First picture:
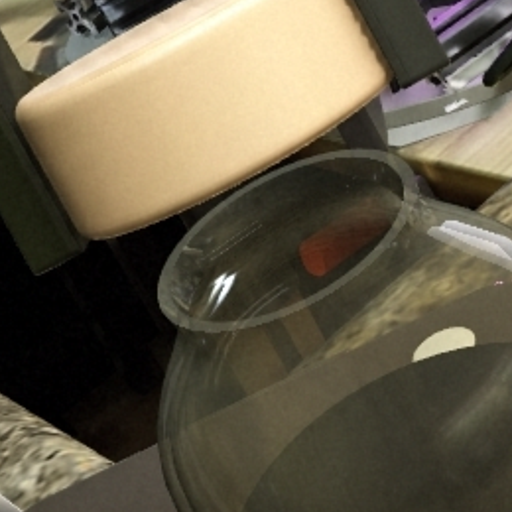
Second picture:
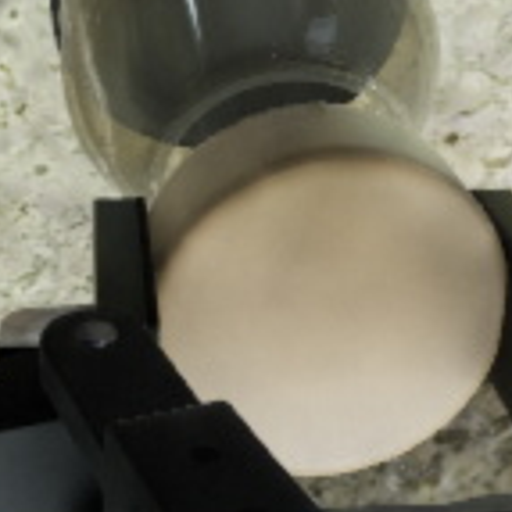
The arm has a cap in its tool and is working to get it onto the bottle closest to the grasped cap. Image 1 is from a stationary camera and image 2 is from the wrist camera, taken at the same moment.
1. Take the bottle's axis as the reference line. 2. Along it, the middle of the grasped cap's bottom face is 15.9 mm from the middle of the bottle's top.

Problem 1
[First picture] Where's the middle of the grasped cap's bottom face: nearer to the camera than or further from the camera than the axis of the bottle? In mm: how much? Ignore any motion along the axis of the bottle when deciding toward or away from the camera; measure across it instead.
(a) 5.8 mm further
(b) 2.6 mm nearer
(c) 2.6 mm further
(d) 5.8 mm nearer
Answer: b

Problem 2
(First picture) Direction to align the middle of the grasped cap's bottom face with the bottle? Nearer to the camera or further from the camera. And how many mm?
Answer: Further, 2.6 mm

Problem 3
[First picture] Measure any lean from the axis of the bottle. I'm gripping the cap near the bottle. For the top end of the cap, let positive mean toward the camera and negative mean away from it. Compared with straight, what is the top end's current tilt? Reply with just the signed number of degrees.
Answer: -17

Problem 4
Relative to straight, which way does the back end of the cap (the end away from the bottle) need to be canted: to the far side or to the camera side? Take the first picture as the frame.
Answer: Camera side
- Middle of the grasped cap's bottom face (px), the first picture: [243, 152]
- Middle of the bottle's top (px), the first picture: [285, 235]
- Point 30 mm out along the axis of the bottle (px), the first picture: [191, 65]
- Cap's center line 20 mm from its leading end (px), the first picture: [174, 26]
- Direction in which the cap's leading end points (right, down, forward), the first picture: [0.47, 0.87, 0.12]
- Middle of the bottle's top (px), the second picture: [283, 178]
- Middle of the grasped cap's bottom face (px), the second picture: [305, 259]
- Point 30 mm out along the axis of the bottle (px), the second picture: [320, 317]
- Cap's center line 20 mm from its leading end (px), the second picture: [331, 326]
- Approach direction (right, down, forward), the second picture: [-0.07, -0.60, 0.80]
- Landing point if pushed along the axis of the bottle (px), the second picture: [286, 190]
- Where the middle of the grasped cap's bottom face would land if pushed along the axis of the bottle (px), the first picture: [291, 241]
